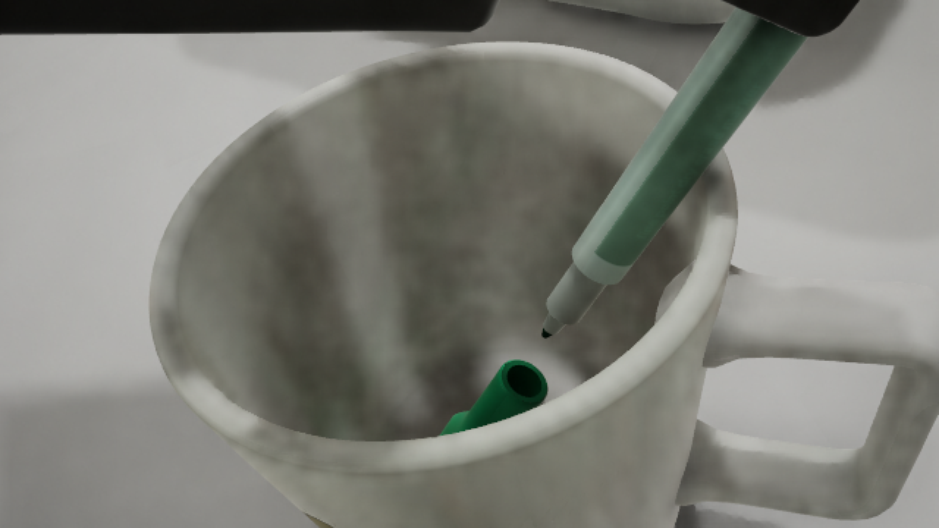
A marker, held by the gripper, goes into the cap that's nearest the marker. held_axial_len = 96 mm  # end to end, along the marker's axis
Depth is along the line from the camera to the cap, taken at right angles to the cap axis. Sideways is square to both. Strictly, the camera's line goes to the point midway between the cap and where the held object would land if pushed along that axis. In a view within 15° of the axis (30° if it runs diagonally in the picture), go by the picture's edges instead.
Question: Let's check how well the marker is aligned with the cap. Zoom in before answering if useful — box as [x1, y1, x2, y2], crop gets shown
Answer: [440, 190, 650, 400]
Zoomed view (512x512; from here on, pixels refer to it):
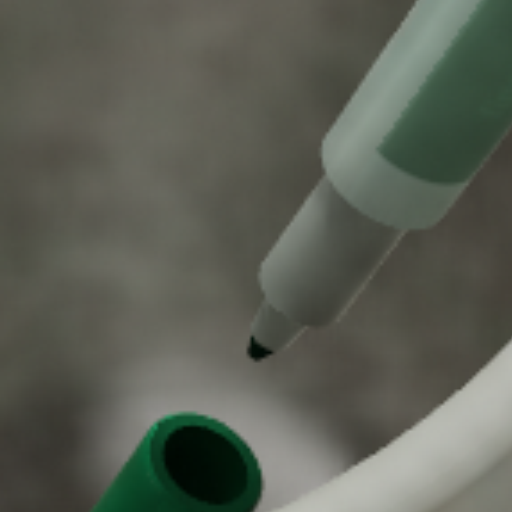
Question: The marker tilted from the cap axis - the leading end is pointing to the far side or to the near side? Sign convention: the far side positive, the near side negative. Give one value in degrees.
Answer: -1
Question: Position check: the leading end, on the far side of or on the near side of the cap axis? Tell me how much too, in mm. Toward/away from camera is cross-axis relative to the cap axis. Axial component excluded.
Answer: far side, 5.0 mm
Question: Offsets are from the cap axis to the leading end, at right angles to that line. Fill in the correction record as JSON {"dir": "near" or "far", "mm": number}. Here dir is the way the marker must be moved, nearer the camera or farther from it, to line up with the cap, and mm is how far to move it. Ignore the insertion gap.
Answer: {"dir": "near", "mm": 5.0}
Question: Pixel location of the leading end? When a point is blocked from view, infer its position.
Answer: (252, 357)
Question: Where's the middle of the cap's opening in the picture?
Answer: (205, 464)
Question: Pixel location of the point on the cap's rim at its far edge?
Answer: (225, 437)
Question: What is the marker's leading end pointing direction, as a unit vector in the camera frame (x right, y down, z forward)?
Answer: [-0.37, 0.65, 0.66]
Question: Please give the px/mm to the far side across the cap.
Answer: 9.5
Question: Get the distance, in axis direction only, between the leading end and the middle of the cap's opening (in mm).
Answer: 7.4 mm
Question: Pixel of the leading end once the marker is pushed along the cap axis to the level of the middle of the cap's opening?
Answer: (212, 412)
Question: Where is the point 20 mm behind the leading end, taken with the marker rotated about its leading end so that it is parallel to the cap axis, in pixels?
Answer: (373, 192)
